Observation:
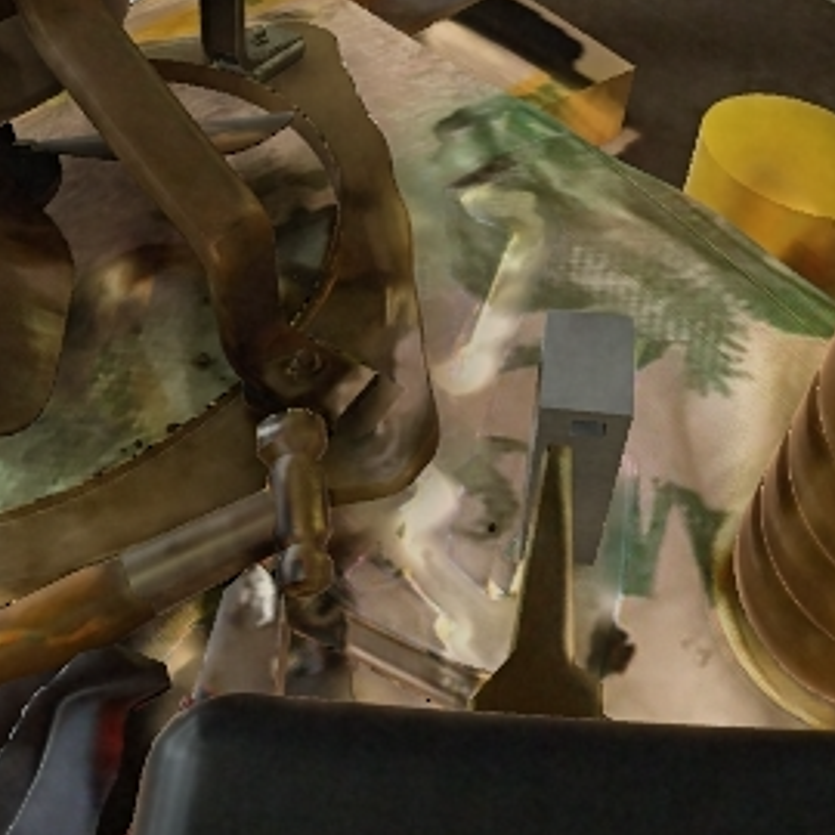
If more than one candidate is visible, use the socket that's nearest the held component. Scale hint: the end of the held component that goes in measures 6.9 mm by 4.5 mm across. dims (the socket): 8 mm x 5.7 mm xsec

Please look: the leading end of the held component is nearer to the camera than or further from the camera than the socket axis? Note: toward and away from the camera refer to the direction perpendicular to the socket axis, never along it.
Nearer
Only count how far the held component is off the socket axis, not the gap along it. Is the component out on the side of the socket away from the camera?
No
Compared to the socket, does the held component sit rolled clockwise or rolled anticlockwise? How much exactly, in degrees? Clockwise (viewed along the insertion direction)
Unclear from this view: probably between 48° clockwise and 10° clockwise. I'd look again from closer, or from another side.
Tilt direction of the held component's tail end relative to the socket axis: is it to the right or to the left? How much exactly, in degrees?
Left, 1°
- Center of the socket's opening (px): (588, 429)
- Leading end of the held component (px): (557, 450)
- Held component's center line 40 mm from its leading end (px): (544, 617)
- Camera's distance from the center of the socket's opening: 22.0 cm
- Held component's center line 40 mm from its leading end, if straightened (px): (549, 616)
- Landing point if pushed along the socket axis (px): (559, 409)
